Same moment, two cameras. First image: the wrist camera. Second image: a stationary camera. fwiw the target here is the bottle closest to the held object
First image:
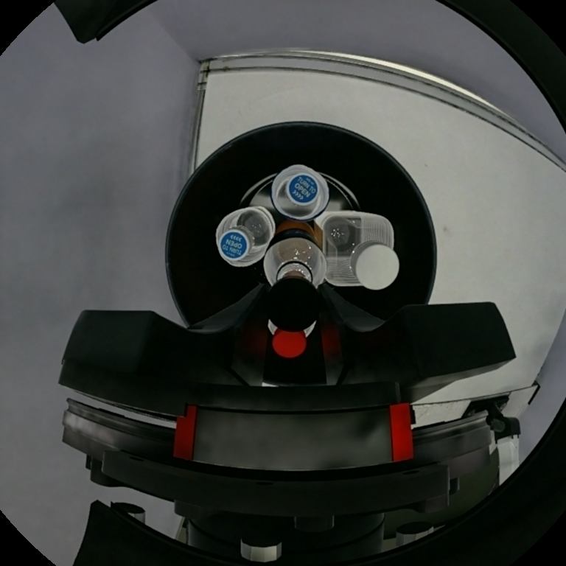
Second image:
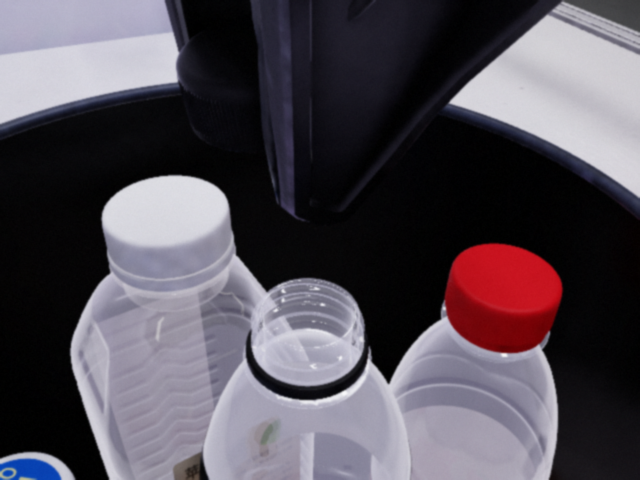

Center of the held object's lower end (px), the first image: x=293, y=301
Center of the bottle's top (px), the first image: x=294, y=283
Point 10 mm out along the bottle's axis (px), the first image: x=293, y=287
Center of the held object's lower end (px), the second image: x=273, y=104
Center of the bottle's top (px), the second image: x=308, y=311
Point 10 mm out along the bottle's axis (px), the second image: x=308, y=280
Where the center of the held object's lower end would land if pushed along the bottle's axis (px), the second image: x=278, y=321
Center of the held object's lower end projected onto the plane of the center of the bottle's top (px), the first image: x=294, y=274

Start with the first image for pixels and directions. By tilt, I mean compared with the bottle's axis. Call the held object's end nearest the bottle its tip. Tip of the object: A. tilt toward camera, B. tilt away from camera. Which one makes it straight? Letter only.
A

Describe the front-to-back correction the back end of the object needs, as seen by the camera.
Leaning away from the camera

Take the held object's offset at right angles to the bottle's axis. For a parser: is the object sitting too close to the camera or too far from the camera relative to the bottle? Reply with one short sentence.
It is too close to the camera.

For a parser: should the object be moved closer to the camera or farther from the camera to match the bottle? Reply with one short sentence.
It should be moved farther from the camera.

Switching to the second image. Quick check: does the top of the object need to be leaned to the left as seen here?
No.

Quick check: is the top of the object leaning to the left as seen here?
Yes.
